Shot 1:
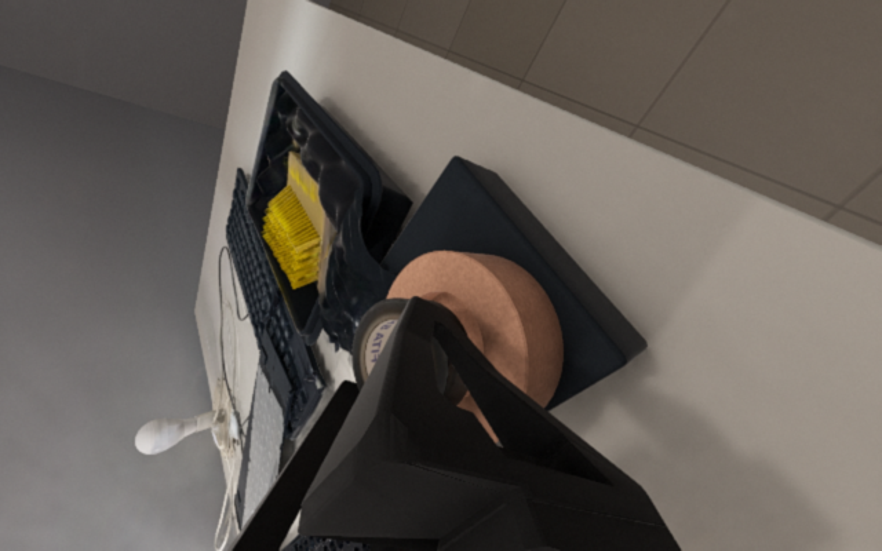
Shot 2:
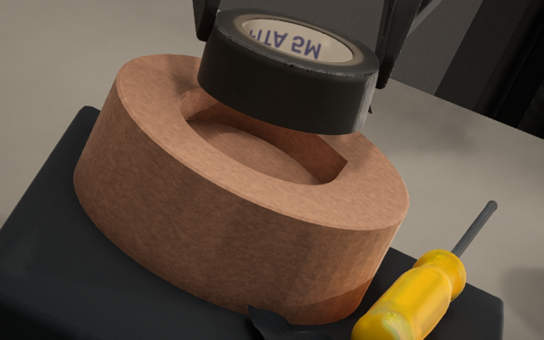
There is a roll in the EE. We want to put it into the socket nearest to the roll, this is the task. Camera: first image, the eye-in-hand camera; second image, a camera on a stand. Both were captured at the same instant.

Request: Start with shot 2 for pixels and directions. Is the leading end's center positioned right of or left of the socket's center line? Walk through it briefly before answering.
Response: Leading end at x=286, y=99, socket at x=265, y=136
Gap along the axis ≈ 11.7 mm
Pushed straight in, it lands at x=269, y=134
Its miss has a component of 2.9 px right
Scale that way ≈ 3.55 px/mm
Offset = 2.9 / 3.55 = 0.8 mm
So: right

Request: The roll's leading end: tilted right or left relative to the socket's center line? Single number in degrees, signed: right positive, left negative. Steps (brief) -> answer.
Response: Leading end at x=286, y=99
10 mm back along its center line: x=296, y=66
If it were straight, that would be at x=301, y=69
The difference has a component of 5.7 px left
At about 3.59 px/mm, that's 5.7 / 3.59 = 1.6 mm
Its back end leans asin(1.6 / 10) = 9° that way, so its leading end points right
So: 9

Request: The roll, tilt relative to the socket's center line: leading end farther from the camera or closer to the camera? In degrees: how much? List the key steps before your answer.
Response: Leading end at x=286, y=99
10 mm back along its center line: x=296, y=66
If it were straight, that would be at x=301, y=69
The difference has a component of 0.6 px farther from the camera
At about 1.2 px/mm, that's 0.6 / 1.2 = 0.5 mm
Its back end leans asin(0.5 / 10) = 3° that way, so its leading end points closer to the camera
So: closer, 3°

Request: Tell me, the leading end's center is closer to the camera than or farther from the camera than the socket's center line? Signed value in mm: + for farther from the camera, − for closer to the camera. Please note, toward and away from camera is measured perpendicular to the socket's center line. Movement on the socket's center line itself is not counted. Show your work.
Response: Shot 2: leading end at x=286, y=99, socket at x=265, y=136
Shot 1: leading end at x=421, y=359, socket at x=438, y=348
Let g be the gap along the axis, d the offset away from shot 2's camera, and s the offset to the right in shot 2
s ≈ 0.8 mm
In shot 2 it looks 11.9 mm out along the axis: 0.93 g + 0.37 d = 11.9
In shot 1 it looks 2.9 mm across the axis (down is positive): 0.93 d + 0.36 s = 2.9
Solving: g = 11.7 mm, d = 2.8 mm
So: 2.8

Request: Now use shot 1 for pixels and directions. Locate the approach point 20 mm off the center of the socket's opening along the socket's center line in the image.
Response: x=404, y=356

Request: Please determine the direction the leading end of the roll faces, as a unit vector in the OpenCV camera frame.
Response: [0.56, 0.06, 0.83]

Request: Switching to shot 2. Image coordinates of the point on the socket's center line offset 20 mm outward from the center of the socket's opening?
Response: x=294, y=76

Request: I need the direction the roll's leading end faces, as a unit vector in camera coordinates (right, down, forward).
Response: [-0.27, 0.91, 0.32]

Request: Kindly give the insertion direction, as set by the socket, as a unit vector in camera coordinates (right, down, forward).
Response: [-0.41, 0.83, 0.38]

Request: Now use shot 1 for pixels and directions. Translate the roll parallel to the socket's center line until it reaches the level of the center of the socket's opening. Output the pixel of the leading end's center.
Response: x=439, y=354
